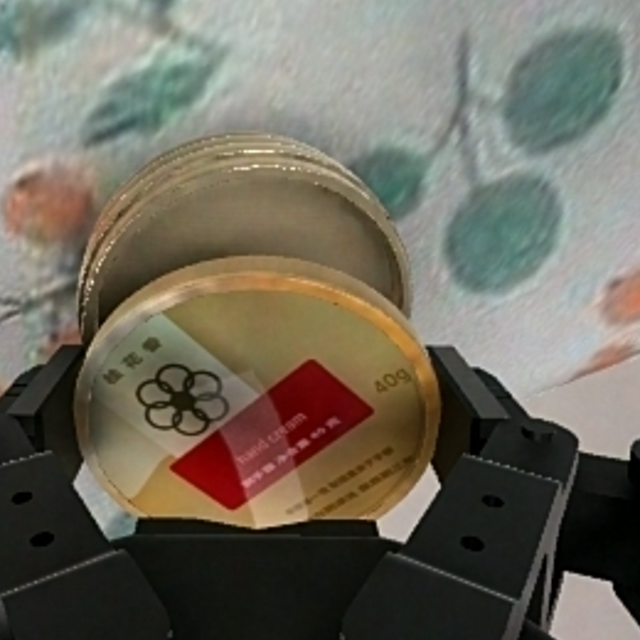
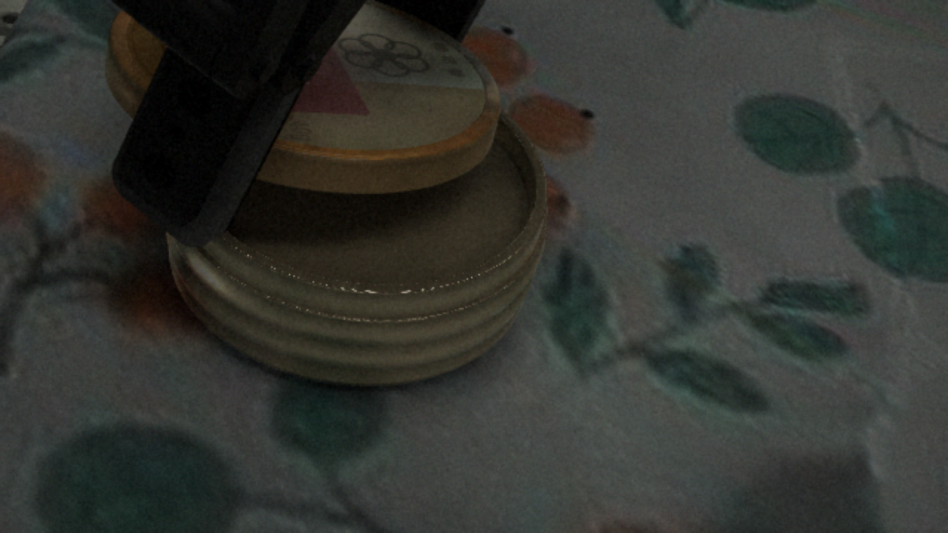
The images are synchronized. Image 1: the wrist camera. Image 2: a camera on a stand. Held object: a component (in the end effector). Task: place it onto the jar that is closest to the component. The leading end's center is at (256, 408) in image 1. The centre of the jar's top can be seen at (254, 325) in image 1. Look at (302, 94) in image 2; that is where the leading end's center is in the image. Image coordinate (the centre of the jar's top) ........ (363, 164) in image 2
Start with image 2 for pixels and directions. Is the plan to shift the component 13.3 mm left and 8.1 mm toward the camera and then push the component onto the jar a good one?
No. That move goes the wrong way. Swing the component's tail end 4° left and 11° toward the camera, pivoting on its leading end. Move the component 13.3 mm right and 8.1 mm toward the camera. Then push it straight on.
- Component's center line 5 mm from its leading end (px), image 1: (256, 425)
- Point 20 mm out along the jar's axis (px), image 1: (275, 383)
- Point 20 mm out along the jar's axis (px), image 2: (376, 79)
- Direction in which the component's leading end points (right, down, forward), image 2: [-0.22, 0.84, 0.50]
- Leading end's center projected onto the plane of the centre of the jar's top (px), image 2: (298, 128)
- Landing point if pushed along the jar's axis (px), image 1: (249, 383)
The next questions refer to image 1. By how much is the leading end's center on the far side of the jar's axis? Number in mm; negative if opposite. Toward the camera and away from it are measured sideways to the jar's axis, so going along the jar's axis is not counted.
14.6
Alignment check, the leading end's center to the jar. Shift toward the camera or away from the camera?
Toward
